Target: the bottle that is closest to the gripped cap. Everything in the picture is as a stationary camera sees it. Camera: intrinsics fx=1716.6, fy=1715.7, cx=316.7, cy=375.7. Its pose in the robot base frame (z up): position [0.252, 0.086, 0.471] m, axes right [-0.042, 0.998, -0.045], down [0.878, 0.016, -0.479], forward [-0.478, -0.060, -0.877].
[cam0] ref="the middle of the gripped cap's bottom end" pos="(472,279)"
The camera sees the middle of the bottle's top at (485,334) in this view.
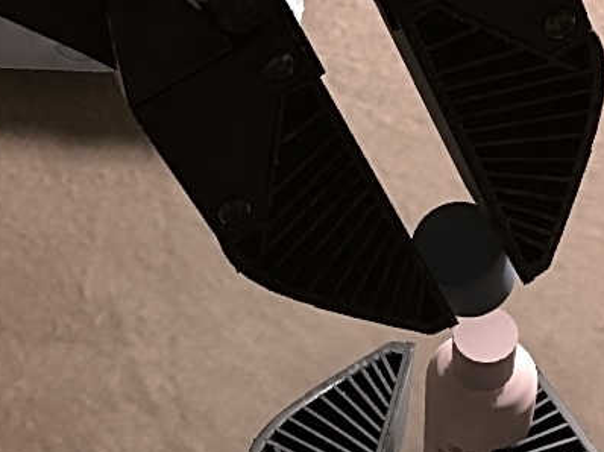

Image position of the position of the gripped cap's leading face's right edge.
(516,278)

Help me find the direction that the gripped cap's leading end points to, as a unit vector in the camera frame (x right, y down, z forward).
[0.27, 0.36, 0.89]

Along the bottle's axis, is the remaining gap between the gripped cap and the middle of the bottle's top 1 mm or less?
no

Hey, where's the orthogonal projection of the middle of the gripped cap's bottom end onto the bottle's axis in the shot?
(489,292)

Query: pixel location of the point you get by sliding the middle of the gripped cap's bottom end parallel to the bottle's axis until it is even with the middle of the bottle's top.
(469,321)

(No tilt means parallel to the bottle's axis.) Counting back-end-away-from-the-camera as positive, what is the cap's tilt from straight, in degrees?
-8 degrees

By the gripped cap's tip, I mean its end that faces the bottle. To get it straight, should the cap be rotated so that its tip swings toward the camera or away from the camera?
Toward the camera

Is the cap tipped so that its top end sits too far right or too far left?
left

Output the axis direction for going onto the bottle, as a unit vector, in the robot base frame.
[0.00, 0.00, -1.00]

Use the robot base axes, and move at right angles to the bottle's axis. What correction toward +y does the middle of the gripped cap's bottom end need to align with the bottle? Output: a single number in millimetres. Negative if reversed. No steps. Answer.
+2.8

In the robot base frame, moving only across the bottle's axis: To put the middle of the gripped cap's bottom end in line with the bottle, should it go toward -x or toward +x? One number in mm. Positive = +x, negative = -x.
+2.6

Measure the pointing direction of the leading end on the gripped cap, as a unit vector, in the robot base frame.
[-0.12, 0.23, -0.97]

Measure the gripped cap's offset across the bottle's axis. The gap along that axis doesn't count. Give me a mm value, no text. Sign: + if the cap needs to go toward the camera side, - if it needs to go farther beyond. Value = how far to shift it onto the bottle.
2.4

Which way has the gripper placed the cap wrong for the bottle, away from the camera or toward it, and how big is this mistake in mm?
Away from the camera, 2.4 mm.
